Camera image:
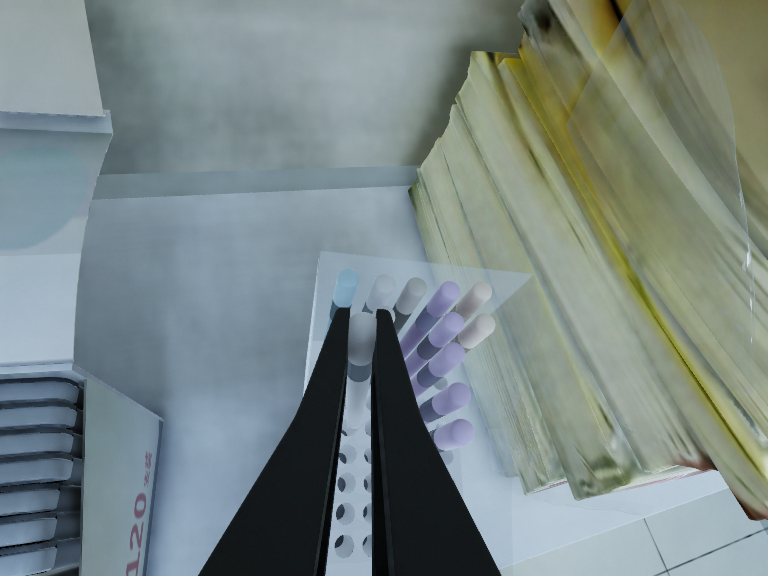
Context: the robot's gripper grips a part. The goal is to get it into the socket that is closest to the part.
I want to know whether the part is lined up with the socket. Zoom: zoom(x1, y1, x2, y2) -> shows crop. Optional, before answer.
zoom(300, 390, 400, 490)
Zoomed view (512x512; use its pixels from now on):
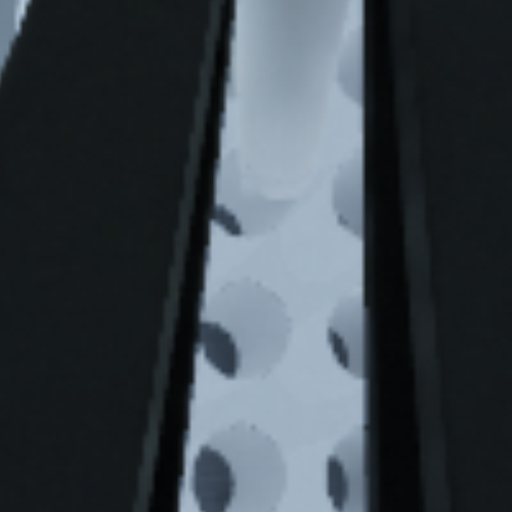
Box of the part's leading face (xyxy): [238, 119, 318, 201]
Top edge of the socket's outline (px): [251, 143]

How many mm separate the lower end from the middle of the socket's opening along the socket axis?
Hard to tell when looking along the axis: about 0 to 17 mm. A side view would settle it.
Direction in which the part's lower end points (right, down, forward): [-0.08, 0.47, 0.88]
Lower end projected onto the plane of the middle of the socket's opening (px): [275, 163]
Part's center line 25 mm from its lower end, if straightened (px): [314, 117]
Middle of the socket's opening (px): [249, 190]
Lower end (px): [278, 160]

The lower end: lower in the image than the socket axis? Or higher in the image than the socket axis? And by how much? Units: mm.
2.9 mm higher

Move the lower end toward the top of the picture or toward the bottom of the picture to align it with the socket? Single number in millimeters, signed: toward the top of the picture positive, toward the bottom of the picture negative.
-2.9

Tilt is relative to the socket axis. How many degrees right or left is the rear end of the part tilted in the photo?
7° left.
